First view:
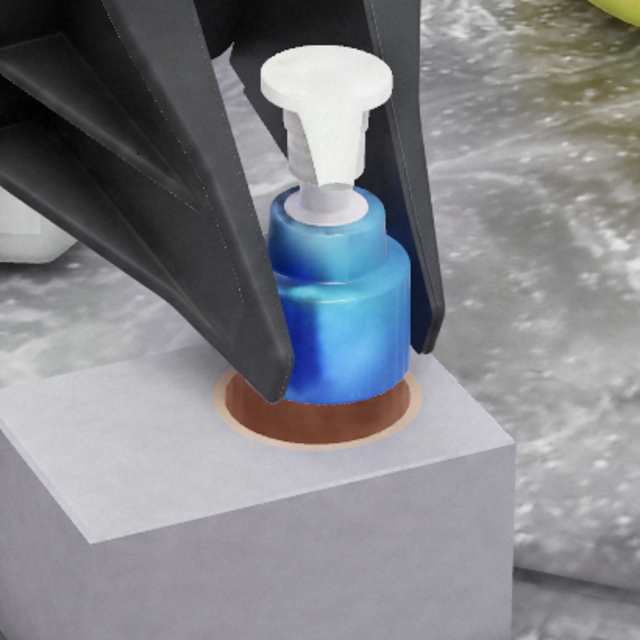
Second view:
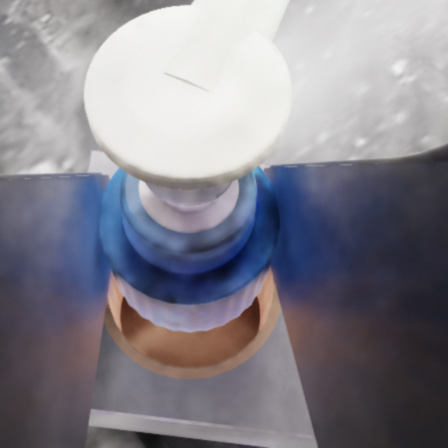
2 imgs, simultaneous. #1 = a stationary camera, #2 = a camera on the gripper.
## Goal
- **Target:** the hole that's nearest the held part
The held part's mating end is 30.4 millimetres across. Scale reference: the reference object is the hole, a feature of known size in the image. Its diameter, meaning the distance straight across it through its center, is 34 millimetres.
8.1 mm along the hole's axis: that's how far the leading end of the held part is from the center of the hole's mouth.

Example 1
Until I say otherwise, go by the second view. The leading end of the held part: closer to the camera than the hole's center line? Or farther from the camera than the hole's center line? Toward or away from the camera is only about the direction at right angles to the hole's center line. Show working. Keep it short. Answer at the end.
The second view: lower end at (190, 254), hole at (190, 281)
The first view: lower end at (325, 364), hole at (317, 396)
Let g be the gap along the axis, d the offset away from the second view's camera, and s the offset to the right in the second view
s ≈ 0.0 mm
In the second view it looks 5.1 mm out along the axis: 0.28 g + 0.96 d = 5.1
In the first view it looks 5.7 mm out along the axis: 0.86 g - 0.44 d - 0.25 s = 5.7
Solving: g = 8.1 mm, d = 2.9 mm
Final answer: farther
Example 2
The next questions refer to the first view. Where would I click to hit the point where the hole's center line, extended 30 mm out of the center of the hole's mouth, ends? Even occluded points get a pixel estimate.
(317, 250)
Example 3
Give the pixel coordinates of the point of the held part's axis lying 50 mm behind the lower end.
(327, 114)
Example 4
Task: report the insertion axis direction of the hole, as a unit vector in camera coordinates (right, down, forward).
[-0.03, 0.86, 0.51]
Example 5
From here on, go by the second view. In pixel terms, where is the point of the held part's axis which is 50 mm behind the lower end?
(188, 117)
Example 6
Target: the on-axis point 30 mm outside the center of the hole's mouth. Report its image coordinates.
(190, 226)
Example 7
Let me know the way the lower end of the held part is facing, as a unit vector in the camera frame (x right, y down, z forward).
[0.03, 0.47, 0.88]
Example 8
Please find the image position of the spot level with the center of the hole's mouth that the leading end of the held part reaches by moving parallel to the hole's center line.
(190, 267)
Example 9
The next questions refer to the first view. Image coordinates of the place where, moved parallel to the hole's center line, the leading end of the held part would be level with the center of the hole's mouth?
(325, 403)
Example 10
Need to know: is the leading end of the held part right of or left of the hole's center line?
right
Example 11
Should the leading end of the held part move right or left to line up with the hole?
left
